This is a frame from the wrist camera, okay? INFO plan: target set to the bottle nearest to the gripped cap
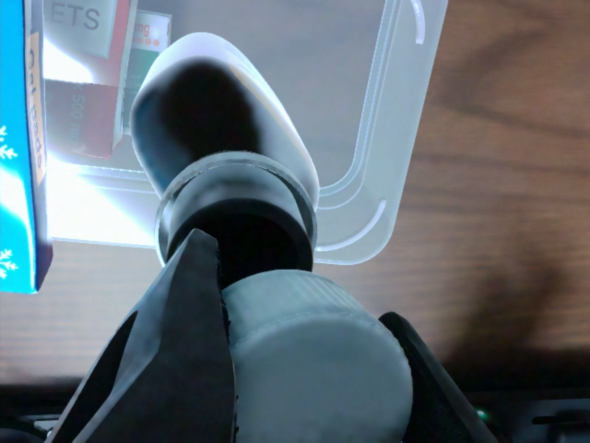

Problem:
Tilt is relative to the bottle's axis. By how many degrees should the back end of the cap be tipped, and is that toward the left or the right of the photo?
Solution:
13°, toward the left.
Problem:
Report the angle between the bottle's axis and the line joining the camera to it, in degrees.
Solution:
28°
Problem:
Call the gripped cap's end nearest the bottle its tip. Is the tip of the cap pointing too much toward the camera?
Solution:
No
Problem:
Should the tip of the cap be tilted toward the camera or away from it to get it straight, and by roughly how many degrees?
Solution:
Toward the camera, 6°
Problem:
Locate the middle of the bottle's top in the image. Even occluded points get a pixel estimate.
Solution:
[241, 268]
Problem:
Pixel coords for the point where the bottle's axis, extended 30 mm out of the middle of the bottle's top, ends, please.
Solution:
[254, 379]
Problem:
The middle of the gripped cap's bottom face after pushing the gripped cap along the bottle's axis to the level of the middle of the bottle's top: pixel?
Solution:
[263, 298]
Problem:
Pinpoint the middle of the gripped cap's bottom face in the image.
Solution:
[275, 370]
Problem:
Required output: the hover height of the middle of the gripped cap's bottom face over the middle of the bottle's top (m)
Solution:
0.0203 m
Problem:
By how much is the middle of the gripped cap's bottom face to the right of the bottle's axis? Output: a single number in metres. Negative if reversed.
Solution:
0.0029
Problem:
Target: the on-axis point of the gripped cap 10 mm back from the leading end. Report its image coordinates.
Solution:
[299, 406]
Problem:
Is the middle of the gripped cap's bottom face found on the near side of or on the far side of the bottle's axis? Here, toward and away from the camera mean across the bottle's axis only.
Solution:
far side
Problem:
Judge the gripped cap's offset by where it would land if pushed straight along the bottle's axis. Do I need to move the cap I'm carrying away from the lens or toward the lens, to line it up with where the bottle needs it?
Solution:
I need to move it toward the lens.
